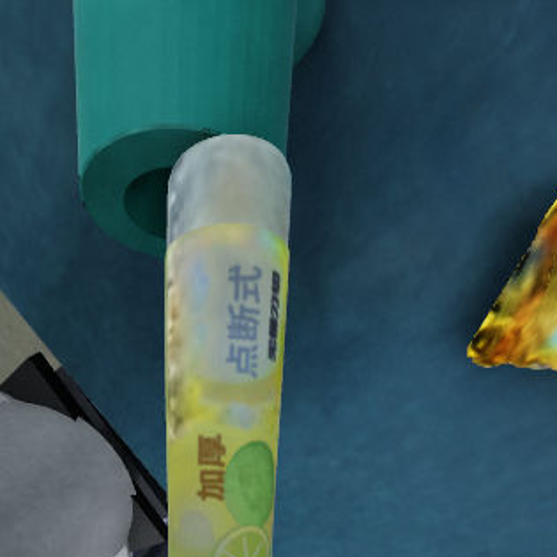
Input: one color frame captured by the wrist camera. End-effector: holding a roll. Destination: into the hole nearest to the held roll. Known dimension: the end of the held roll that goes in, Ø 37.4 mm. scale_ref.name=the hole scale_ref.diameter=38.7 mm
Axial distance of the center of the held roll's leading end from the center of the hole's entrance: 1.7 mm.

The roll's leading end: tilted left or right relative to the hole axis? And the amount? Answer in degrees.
left, 2°
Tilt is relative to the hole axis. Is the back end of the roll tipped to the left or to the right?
right
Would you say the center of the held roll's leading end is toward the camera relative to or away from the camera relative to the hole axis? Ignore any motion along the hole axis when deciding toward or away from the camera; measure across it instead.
toward
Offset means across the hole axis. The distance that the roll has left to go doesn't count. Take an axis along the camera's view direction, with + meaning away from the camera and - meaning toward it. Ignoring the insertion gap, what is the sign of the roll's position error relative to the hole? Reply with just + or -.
-
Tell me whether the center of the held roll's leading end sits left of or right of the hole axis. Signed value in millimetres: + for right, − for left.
+14.3
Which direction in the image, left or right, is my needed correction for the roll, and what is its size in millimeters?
Left, 14.3 mm
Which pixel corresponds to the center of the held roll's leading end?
(229, 180)
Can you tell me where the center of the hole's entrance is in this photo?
(182, 210)
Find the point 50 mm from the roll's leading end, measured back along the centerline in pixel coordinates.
(225, 368)
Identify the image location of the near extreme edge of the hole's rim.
(179, 166)
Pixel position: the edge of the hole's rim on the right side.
(240, 213)
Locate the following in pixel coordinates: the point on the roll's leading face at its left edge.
(168, 179)
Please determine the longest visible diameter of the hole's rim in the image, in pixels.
117 px
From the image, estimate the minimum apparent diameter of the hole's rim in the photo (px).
75 px
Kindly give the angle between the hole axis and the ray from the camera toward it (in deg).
62°
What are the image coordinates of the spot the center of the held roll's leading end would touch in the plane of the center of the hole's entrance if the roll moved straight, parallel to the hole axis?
(229, 173)
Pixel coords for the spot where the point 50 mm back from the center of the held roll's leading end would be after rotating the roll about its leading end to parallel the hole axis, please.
(220, 368)
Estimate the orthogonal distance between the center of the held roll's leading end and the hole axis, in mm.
22.8 mm
